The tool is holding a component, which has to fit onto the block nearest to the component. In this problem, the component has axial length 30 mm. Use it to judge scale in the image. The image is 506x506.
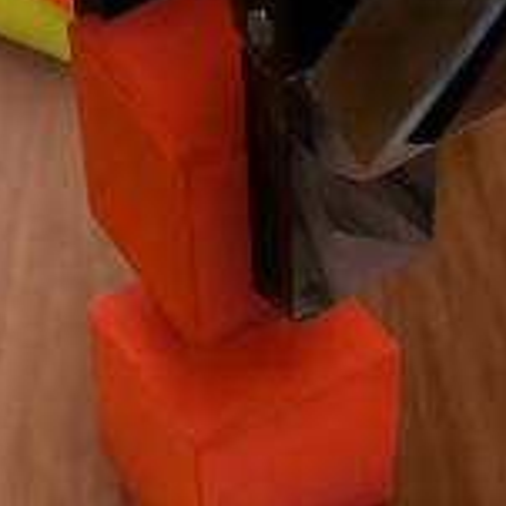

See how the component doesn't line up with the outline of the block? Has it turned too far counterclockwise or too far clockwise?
clockwise

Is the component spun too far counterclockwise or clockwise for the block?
Clockwise

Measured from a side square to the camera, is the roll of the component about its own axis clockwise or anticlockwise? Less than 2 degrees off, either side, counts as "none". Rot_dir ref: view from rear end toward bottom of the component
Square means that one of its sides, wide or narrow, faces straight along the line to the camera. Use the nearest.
Anticlockwise

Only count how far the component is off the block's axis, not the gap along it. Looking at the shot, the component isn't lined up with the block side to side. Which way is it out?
Right

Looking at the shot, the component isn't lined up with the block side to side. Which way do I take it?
Left

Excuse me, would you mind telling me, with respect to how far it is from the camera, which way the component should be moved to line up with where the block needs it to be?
Nearer the camera

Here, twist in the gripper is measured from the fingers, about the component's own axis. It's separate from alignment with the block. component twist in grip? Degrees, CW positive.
+8°

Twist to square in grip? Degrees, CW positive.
-8°

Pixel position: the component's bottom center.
(244, 239)

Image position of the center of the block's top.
(239, 324)

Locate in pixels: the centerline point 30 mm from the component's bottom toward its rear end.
(233, 47)

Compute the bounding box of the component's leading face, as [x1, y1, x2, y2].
[87, 132, 406, 358]

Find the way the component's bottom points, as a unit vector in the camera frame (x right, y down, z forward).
[0.04, 0.70, 0.71]

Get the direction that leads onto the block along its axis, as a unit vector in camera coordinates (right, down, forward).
[0.03, 0.71, 0.71]

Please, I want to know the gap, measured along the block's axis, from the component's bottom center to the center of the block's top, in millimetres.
10.9 mm

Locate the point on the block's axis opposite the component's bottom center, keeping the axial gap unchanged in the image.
(237, 262)

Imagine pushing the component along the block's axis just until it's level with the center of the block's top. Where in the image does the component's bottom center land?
(246, 301)

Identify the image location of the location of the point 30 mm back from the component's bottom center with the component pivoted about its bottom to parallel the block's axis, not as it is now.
(236, 46)
